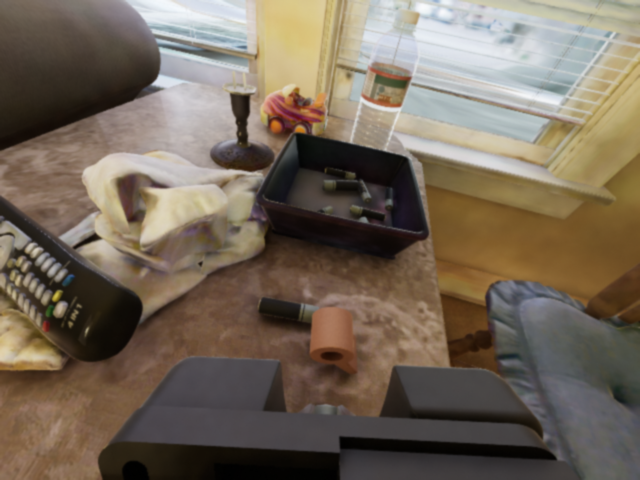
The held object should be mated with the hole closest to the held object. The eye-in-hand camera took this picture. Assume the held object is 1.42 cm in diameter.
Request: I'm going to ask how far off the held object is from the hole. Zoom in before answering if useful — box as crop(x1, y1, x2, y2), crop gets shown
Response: crop(290, 350, 390, 450)
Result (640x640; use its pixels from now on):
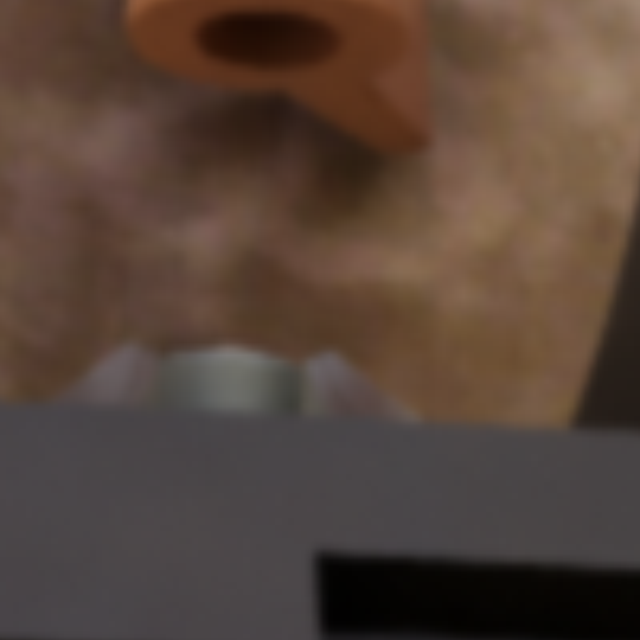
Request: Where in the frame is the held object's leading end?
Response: [230, 354]
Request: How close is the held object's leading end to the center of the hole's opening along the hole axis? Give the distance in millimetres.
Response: 29 mm
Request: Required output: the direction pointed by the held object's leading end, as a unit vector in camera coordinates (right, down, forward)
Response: [0.06, -0.71, 0.70]
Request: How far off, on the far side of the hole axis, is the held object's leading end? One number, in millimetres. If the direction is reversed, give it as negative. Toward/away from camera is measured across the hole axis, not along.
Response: -5
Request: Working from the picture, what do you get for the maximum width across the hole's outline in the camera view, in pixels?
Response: 150
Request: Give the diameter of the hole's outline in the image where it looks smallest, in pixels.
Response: 58
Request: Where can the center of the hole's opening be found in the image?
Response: [267, 40]
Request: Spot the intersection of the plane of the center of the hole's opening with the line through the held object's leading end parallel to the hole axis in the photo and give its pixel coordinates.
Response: [239, 21]
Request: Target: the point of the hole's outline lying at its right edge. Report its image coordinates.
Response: [343, 43]
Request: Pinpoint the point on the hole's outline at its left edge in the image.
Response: [192, 37]
